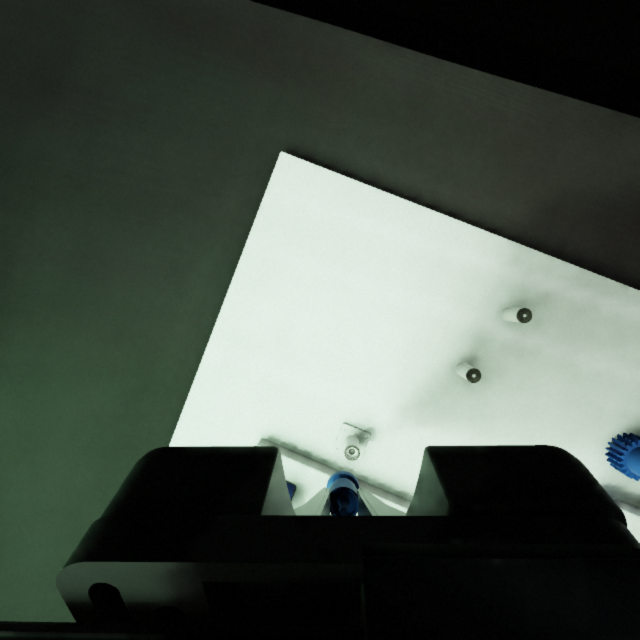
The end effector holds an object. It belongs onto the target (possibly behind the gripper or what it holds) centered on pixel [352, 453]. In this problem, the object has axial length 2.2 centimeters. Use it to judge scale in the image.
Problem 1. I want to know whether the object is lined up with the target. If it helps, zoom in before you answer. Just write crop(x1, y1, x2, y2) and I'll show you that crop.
crop(310, 410, 420, 520)
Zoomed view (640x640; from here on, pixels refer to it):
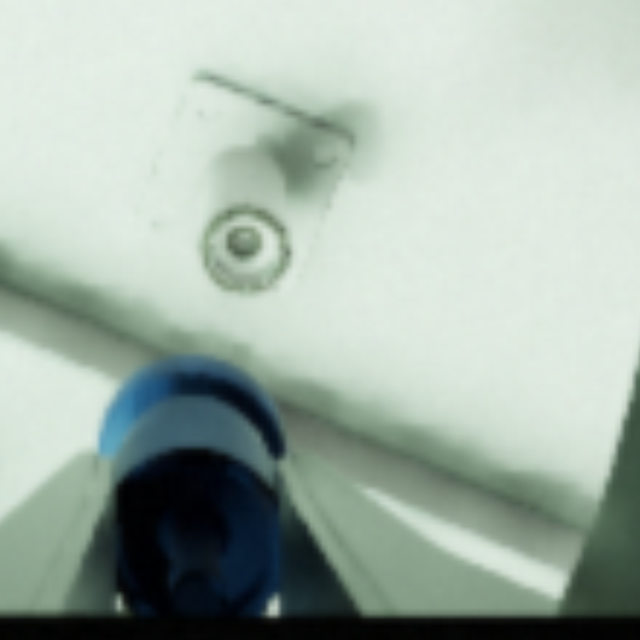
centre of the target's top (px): (245, 252)
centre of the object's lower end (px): (192, 444)
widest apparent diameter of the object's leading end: 192 px
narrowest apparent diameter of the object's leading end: 183 px
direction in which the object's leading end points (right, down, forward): [0.05, 0.00, 1.00]
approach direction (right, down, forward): [0.07, -0.06, 1.00]
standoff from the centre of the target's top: 33.3 mm
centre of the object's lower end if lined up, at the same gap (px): (253, 440)
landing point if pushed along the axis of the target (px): (194, 256)
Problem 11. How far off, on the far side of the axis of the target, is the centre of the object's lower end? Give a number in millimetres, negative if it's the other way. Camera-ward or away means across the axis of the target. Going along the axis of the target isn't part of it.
0.4
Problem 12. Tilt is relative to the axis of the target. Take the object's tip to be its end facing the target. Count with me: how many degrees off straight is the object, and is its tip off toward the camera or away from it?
4 degrees, away from the camera.
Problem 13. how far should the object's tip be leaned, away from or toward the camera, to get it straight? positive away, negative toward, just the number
-4°
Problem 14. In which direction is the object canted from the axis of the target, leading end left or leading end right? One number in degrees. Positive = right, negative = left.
-1
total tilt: 4 degrees
